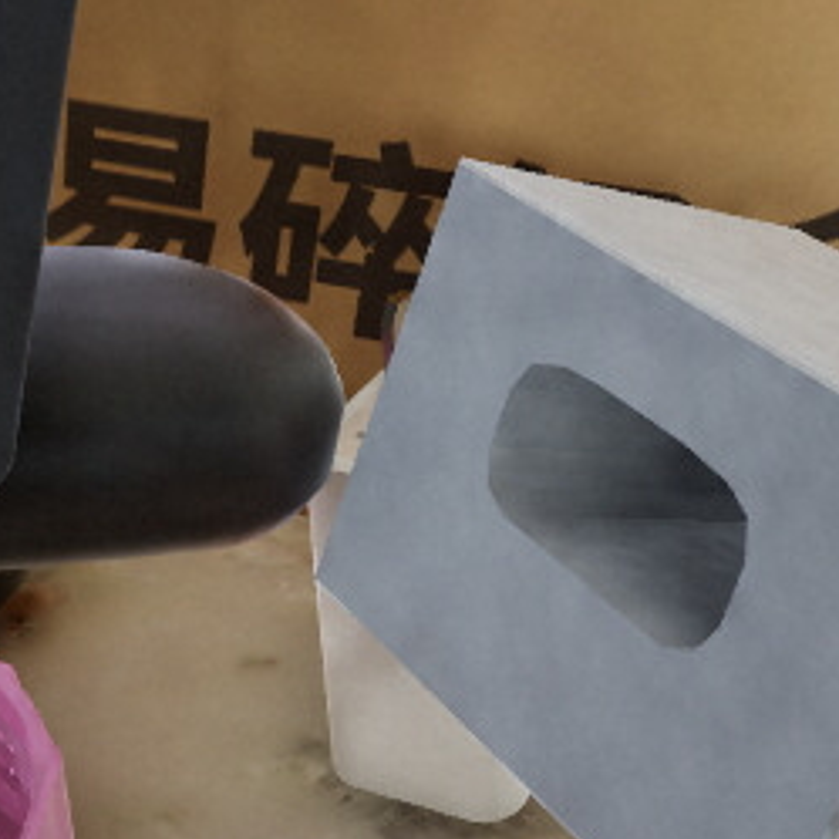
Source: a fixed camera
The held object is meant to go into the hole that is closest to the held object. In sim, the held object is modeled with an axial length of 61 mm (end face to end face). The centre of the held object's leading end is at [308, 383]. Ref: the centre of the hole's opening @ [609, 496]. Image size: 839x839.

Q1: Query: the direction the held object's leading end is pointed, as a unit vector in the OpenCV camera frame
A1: [0.78, 0.00, 0.63]
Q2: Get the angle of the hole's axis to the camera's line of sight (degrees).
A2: 46
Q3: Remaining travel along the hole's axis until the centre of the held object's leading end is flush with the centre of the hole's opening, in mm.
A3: 29.6 mm
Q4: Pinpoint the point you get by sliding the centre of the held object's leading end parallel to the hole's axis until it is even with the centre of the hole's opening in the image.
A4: [618, 410]
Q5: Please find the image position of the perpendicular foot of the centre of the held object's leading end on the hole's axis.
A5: [296, 484]
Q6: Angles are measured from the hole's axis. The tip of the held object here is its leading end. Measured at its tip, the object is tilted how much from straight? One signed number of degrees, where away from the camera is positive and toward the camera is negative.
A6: -8°
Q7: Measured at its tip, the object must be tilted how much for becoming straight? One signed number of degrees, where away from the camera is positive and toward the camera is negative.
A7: +8°
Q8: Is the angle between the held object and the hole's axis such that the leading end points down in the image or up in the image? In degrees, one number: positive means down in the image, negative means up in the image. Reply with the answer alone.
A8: -6
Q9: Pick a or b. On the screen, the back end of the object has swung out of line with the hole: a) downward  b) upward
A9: a
